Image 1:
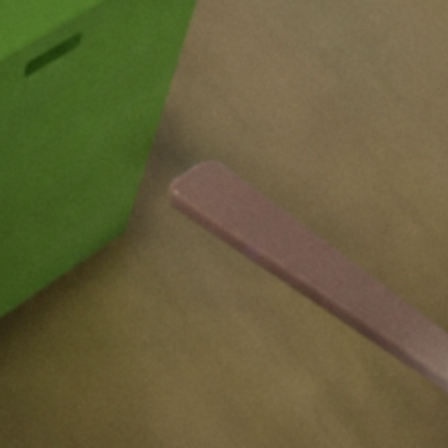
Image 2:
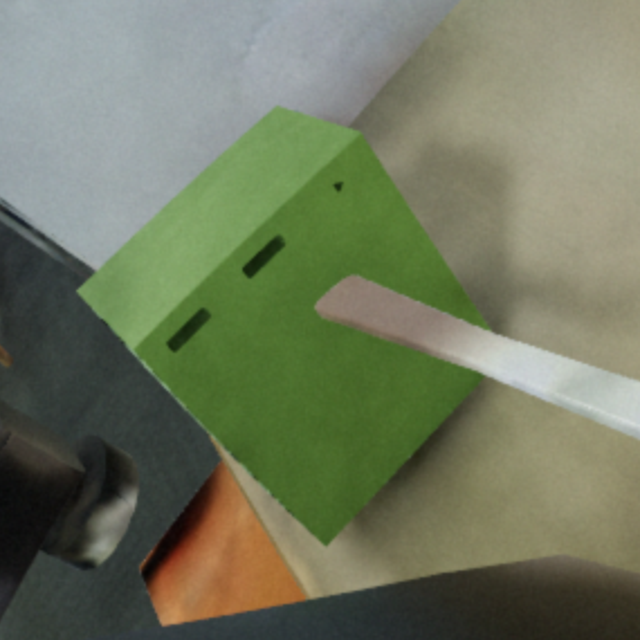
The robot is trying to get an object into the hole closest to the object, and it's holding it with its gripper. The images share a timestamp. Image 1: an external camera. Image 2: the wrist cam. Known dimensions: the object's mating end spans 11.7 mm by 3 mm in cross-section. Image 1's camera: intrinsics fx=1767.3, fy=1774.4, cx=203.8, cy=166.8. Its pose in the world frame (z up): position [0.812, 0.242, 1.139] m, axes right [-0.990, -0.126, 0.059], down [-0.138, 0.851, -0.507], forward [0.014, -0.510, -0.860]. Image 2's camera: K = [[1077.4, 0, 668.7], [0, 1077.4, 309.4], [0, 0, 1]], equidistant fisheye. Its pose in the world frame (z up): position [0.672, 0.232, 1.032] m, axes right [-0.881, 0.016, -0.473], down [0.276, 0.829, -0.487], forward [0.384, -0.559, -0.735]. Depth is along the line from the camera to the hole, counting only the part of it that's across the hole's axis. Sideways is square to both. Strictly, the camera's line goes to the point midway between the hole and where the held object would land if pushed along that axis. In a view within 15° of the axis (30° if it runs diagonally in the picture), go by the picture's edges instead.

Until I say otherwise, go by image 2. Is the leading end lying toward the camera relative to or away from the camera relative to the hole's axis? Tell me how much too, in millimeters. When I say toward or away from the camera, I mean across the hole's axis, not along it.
3.3 mm away
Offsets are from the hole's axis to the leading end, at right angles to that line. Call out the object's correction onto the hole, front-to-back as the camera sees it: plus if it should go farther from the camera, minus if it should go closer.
-3.3 mm
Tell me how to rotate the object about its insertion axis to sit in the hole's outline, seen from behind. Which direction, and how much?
Counterclockwise, 5 degrees
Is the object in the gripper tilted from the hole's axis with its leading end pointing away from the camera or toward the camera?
Away
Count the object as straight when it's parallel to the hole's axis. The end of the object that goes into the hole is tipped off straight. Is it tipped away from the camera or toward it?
away
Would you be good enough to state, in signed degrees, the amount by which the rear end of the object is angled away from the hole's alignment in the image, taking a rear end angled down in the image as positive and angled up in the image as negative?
-4°
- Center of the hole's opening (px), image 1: (53, 54)
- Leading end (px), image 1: (185, 176)
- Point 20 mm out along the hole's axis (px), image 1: (142, 133)
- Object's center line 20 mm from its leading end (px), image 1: (285, 247)
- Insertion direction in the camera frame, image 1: [-0.71, -0.63, 0.32]
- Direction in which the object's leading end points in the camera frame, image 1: [-0.75, -0.53, 0.39]
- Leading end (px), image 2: (333, 294)
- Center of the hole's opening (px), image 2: (264, 256)
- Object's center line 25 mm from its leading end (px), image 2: (388, 315)
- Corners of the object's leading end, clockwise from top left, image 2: (311, 304), (348, 272), (355, 283), (318, 315)
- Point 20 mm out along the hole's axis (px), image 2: (302, 278)
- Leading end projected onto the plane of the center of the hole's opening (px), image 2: (275, 260)
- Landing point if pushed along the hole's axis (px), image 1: (57, 62)
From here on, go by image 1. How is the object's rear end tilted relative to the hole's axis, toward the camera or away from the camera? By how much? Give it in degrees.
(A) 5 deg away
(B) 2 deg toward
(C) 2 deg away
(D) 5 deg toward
D
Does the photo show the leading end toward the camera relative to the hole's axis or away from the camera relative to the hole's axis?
Away
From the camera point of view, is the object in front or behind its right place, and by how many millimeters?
Behind, 3.3 mm
